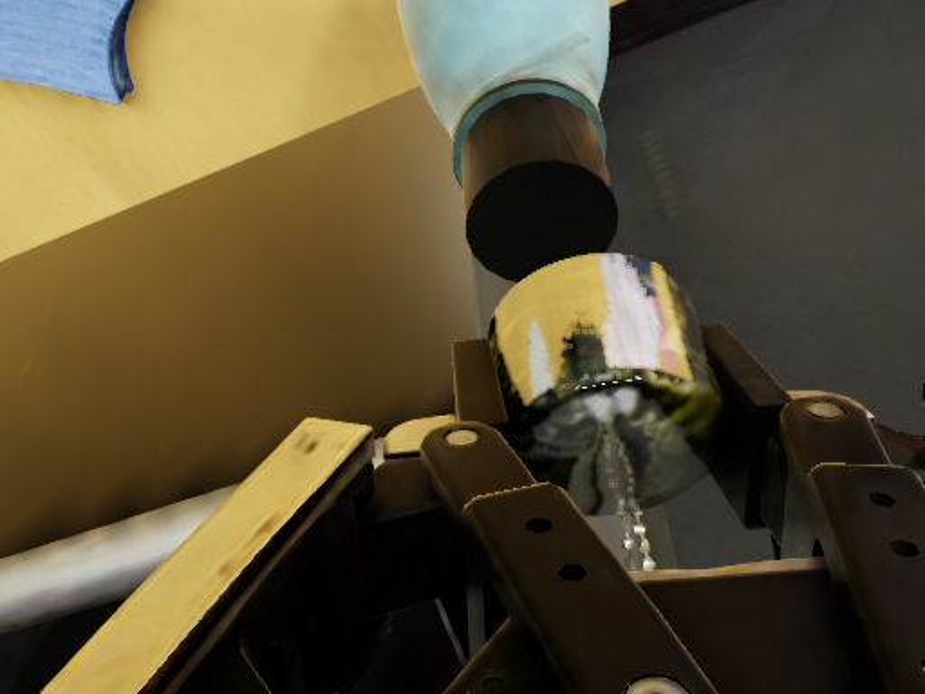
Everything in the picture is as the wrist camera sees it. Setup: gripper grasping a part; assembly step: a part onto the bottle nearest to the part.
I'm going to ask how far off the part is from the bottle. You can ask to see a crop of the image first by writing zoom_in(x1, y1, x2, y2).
zoom_in(300, 30, 850, 580)
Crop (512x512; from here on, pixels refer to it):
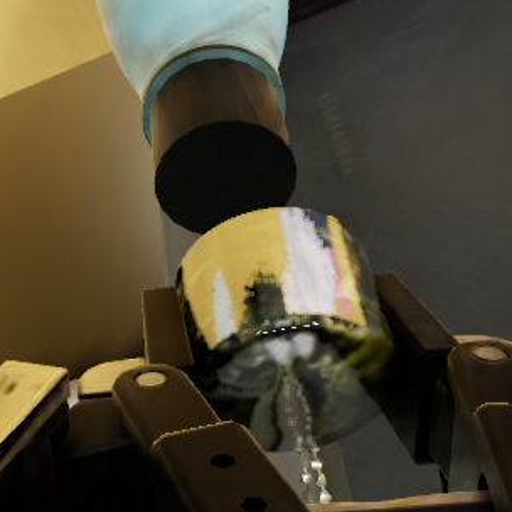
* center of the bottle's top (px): (225, 182)
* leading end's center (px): (270, 279)
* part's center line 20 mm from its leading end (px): (285, 354)
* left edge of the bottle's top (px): (155, 197)
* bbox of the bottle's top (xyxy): [154, 121, 297, 236]
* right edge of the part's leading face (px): (366, 260)
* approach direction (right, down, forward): [-0.04, -0.69, 0.72]
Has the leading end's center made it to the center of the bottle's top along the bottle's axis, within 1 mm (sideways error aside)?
no
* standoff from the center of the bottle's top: 35 mm
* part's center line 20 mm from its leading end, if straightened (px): (286, 351)
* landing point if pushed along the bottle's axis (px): (248, 176)
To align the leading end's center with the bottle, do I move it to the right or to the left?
left
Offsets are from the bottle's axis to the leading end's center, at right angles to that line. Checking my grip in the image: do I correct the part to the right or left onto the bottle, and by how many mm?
Left, 5 mm
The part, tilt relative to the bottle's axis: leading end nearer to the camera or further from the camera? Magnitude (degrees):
nearer, 2°
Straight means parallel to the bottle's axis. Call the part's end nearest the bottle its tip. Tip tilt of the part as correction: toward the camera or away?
As correction, the tip should be tilted 2° away from the camera.
